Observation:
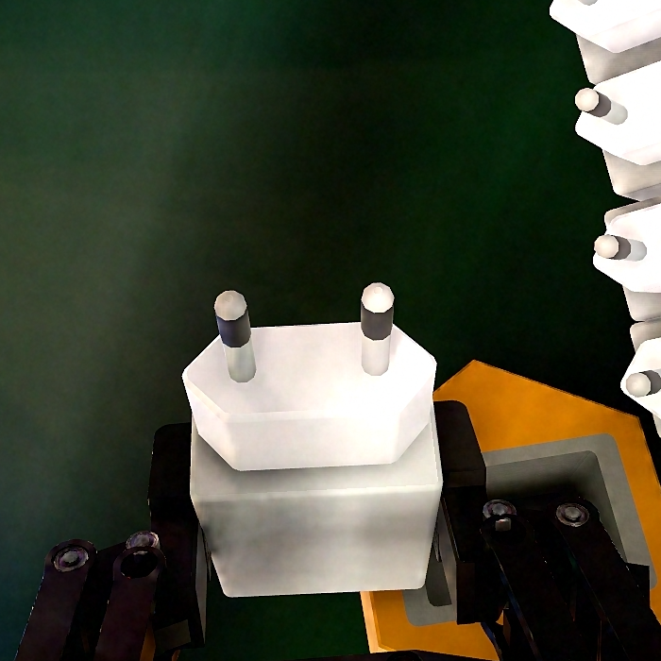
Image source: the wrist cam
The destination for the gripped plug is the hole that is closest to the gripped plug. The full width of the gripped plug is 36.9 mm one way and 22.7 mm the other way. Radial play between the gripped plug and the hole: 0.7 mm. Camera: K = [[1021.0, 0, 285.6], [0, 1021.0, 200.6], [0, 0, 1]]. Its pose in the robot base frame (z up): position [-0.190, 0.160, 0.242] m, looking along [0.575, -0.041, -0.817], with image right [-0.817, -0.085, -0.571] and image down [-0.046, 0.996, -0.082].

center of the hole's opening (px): [514, 526]
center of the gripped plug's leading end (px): [321, 532]
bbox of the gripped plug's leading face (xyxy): [223, 470, 425, 599]
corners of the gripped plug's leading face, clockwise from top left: [224, 479], [412, 470], [425, 589], [223, 599]
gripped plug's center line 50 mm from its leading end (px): [312, 418]
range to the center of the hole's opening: 21.0 cm
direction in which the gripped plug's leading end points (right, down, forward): [0.05, 0.60, 0.80]
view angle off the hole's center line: 14°
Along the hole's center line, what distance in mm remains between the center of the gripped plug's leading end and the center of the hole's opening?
Can't tell exactly when looking along the axis: roughly 0 to 19 mm. A look from the side would help.
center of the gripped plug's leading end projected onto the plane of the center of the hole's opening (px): [321, 537]
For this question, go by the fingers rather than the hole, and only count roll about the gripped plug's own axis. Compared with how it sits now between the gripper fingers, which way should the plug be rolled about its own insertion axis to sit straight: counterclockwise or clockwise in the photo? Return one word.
counterclockwise
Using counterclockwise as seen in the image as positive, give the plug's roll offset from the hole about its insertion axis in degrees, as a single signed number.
-6
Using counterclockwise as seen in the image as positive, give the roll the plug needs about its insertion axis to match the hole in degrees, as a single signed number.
6
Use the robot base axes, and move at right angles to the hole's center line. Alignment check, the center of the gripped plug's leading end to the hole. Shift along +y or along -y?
-y
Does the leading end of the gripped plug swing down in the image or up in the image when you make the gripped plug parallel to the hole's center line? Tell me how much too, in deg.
up, 8°
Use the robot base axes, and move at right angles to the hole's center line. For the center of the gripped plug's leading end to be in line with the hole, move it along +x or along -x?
-x
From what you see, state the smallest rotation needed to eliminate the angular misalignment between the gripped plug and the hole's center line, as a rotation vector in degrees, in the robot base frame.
[-7, -1, -4]
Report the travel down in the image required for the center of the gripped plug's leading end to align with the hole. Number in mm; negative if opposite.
-1.7
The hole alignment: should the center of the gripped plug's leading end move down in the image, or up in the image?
up
